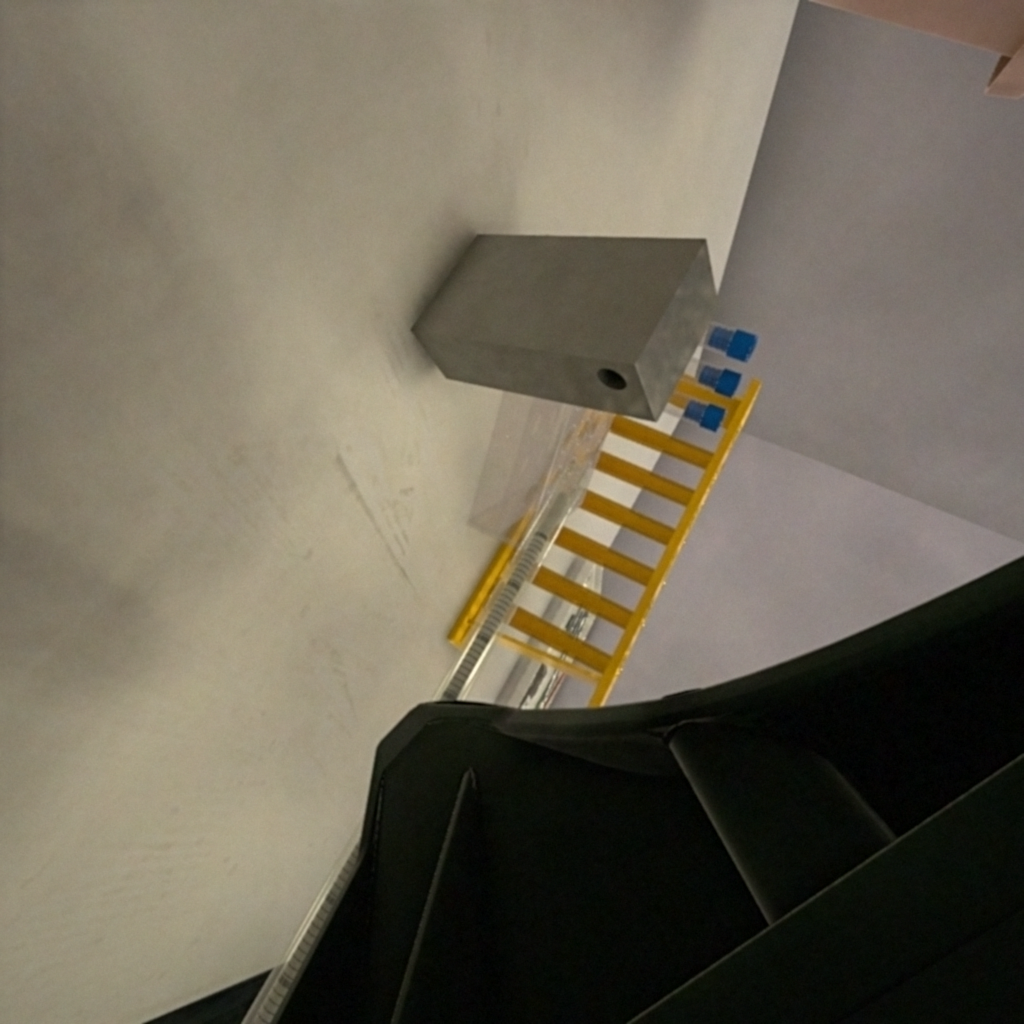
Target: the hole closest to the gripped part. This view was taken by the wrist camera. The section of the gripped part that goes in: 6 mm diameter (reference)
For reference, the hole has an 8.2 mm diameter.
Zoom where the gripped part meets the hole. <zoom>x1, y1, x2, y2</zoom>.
<zoom>470, 310, 800, 640</zoom>
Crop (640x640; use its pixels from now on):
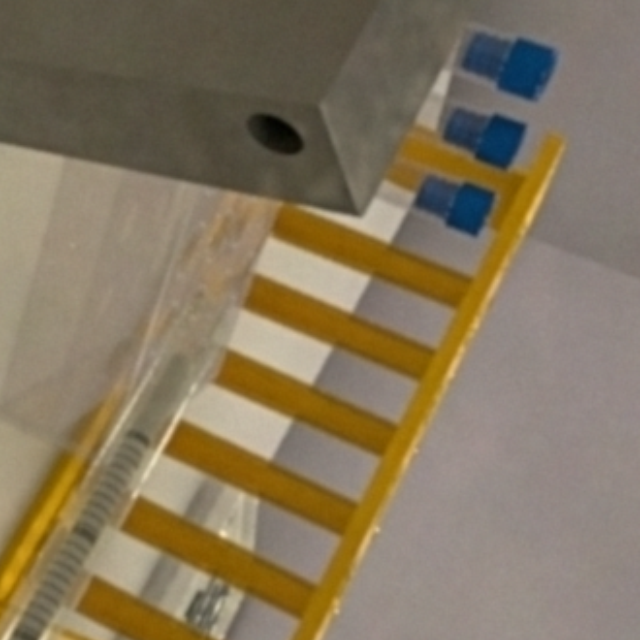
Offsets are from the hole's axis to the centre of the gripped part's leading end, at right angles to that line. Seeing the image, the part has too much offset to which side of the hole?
The right
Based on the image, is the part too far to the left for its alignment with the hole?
No
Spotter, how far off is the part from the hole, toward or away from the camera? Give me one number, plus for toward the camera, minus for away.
+6.6 mm
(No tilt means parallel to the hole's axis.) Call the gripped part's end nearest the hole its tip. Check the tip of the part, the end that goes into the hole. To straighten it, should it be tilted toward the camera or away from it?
Toward the camera
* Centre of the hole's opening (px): (274, 134)
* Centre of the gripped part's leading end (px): (213, 307)
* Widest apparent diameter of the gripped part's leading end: 48 px
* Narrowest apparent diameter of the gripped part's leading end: 23 px
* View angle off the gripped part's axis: 61.2°
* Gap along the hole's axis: 27.9 mm
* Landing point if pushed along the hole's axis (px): (315, 125)
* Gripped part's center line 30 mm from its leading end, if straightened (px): (90, 526)
